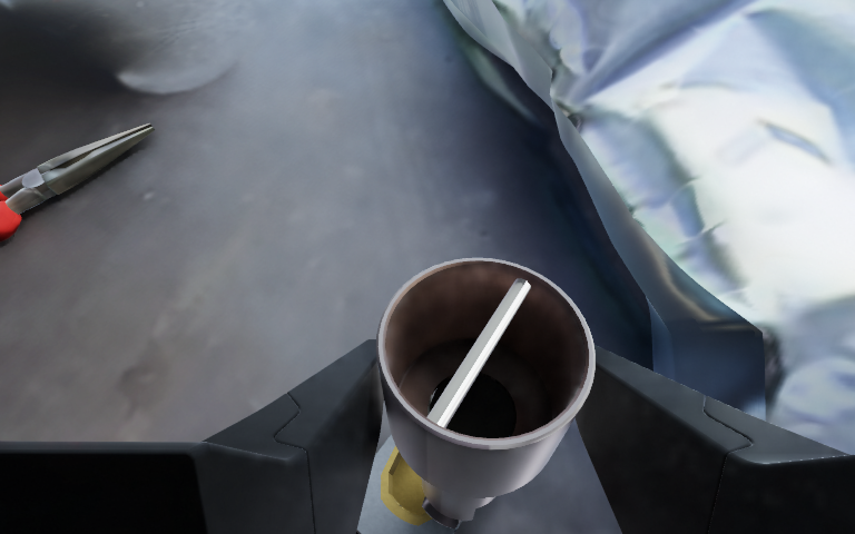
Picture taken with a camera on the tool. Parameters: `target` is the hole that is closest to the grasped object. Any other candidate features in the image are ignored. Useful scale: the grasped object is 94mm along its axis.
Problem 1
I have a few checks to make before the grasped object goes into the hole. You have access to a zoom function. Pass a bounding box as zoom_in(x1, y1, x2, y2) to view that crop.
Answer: zoom_in(290, 194, 630, 534)
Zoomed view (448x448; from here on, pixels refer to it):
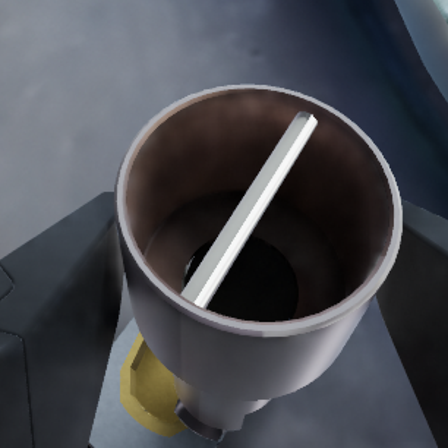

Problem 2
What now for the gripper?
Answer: Tilt the grasped object's top 2 degrees left and 10 degrees down in the image, pivoting on its bottom. Shift the grasped object 12 mm left and 5 mm up in the image. Then guide it straight in.
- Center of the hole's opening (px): (181, 354)
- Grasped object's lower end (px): (225, 373)
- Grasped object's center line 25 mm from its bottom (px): (230, 342)
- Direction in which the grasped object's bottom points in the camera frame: [0.01, 0.64, 0.77]

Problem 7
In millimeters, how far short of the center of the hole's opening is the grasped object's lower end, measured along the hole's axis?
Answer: Hard to tell when looking along the axis: roughly 0 to 12 mm. A side view would help.
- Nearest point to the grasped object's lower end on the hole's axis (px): (180, 351)
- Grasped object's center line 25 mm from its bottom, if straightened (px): (227, 362)
